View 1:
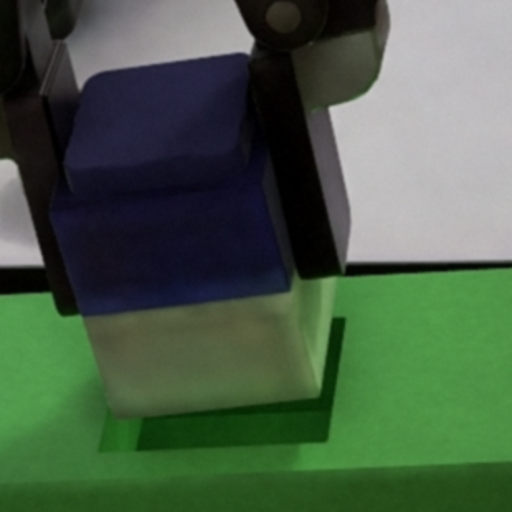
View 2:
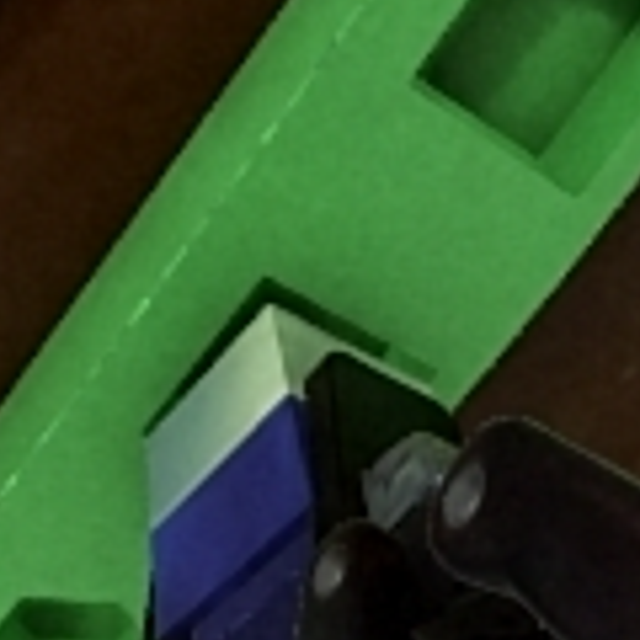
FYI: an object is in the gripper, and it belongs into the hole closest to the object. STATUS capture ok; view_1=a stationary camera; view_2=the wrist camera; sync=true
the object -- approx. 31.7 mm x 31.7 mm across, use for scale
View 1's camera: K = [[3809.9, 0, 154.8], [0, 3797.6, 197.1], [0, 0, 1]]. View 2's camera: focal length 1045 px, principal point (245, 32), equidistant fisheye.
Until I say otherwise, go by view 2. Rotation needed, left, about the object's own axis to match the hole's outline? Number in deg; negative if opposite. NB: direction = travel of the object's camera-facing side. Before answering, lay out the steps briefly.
Across its leading end, its midline runs from (228, 475) to (353, 345)
Matched to the hole, that would run from (229, 476) to (352, 345)
So it's rolled about 1° right
Answer: 1
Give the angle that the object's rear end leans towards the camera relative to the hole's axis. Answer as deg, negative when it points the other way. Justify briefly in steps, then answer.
If it were straight, the object would be seen about 36° from end-on
It's seen about 43° from end-on
Its rear end leans 43 - 36 = 7° away from the camera, so its leading end points towards the camera
Answer: -7
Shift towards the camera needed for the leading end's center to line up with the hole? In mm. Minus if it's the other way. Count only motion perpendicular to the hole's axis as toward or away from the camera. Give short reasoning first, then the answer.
View 2: leading end at (288, 414), hole at (290, 405)
View 1: leading end at (228, 345), hole at (224, 383)
Let g be the gap along the axis, d the offset away from view 2's camera, and s the offset to the right in view 2
s ≈ -0.6 mm
In view 2 it looks 1.3 mm out along the axis: 0.58 g + 0.81 d = 1.3
In view 1 it looks 5.5 mm out along the axis: 0.84 g - 0.31 d - 0.44 s = 5.5
Solving: g = 5.4 mm, d = -2.3 mm
Answer: -2.3
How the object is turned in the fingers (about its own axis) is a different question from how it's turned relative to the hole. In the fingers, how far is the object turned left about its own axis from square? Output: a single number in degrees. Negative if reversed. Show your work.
Across its leading end, its midline runs from (228, 475) to (353, 345)
Square in the fingers, that would run from (231, 476) to (350, 344)
So it's rolled about 2° right
Answer: -2
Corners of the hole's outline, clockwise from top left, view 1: (127, 327), (346, 316), (327, 442), (96, 452)
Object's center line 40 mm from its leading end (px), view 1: (165, 131)
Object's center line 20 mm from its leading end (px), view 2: (307, 507)
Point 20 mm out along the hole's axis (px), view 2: (308, 482)
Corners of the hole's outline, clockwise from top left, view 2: (264, 274), (439, 371), (312, 515), (139, 433)
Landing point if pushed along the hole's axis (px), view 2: (284, 394)
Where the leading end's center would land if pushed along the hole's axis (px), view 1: (233, 375)
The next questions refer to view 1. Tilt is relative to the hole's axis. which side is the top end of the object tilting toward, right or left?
left
